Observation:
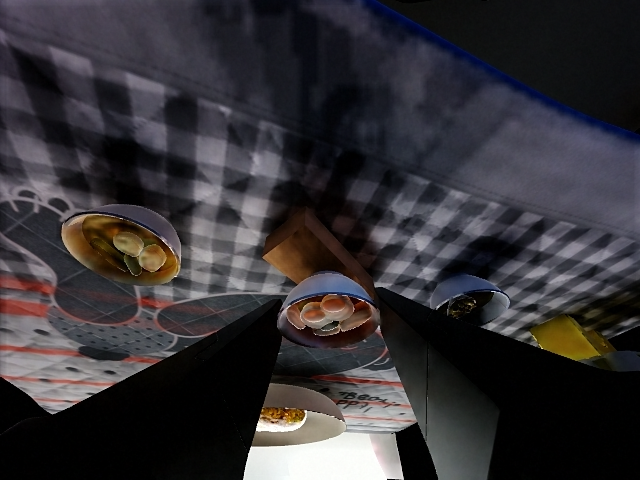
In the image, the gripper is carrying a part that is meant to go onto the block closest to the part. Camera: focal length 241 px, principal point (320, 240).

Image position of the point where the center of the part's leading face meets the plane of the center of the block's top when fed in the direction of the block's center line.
(325, 276)
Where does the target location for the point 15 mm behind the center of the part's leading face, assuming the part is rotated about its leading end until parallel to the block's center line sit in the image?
(327, 314)
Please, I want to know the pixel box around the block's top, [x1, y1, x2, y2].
[257, 225, 381, 316]
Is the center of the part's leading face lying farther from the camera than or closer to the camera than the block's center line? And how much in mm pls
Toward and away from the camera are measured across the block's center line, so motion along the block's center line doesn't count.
2.9 mm closer
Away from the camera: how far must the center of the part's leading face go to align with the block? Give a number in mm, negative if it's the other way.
2.9
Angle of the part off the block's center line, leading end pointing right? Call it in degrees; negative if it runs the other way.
-0.8
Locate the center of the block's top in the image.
(325, 279)
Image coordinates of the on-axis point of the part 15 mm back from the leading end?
(327, 313)
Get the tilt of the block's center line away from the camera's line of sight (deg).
50.9
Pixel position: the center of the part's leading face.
(326, 285)
